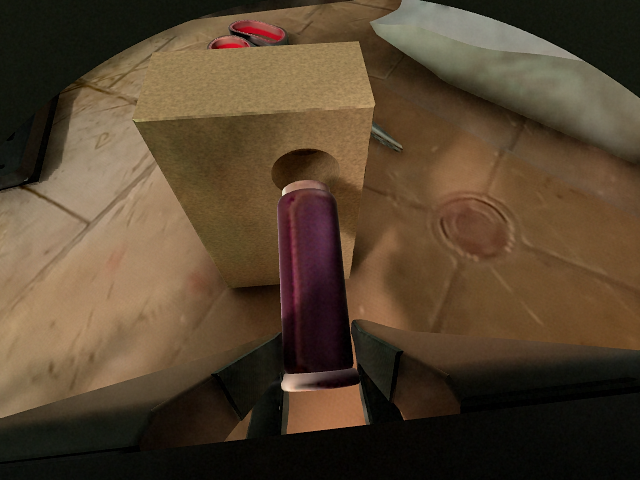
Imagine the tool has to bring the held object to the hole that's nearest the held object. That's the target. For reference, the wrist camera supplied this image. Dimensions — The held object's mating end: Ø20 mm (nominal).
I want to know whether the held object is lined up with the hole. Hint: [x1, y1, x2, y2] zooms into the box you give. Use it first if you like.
[50, 110, 380, 440]
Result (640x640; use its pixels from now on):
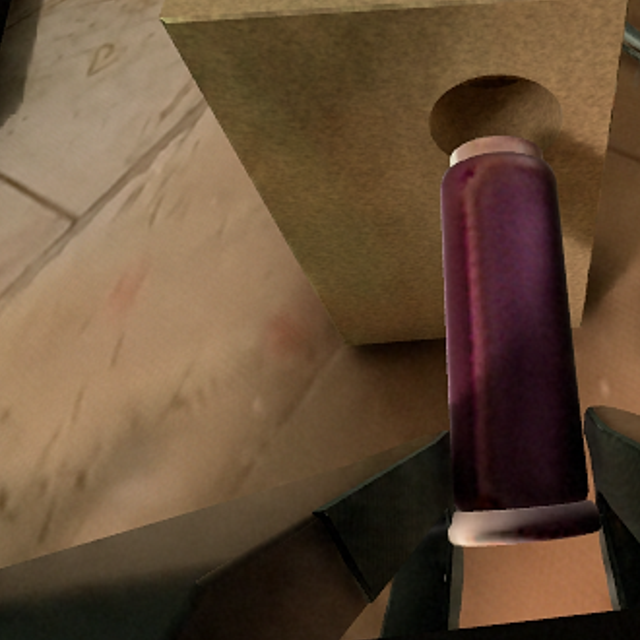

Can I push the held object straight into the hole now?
Not yet. Tilt the held object's tail end 14° closer to the camera, pivoting on its leading end. Then slide it straight in.
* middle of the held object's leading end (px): (496,156)
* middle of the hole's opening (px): (496,124)
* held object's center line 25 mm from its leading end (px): (506,294)
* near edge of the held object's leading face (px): (494,134)
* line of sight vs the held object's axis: 64°
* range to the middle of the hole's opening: 12.4 cm
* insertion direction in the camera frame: [-0.08, -0.84, 0.53]
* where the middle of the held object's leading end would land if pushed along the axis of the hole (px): (493,123)
